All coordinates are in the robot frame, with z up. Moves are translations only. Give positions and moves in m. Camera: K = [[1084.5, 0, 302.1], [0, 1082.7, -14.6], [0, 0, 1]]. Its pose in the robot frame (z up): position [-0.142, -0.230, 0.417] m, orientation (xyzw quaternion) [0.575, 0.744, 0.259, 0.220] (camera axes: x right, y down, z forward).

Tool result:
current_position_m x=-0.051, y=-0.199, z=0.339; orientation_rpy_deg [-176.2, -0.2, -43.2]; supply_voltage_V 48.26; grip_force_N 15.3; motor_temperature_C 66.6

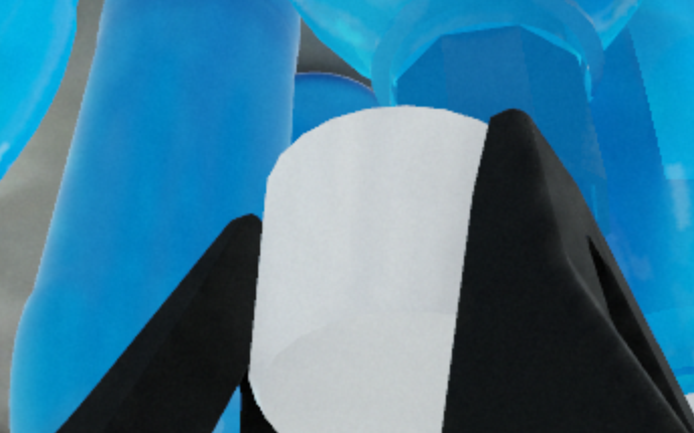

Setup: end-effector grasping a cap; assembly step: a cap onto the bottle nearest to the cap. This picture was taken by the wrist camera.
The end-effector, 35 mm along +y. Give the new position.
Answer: x=-0.051, y=-0.164, z=0.339
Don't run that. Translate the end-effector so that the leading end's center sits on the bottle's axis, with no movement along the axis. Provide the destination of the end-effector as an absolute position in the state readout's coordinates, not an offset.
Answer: x=-0.047, y=-0.184, z=0.339
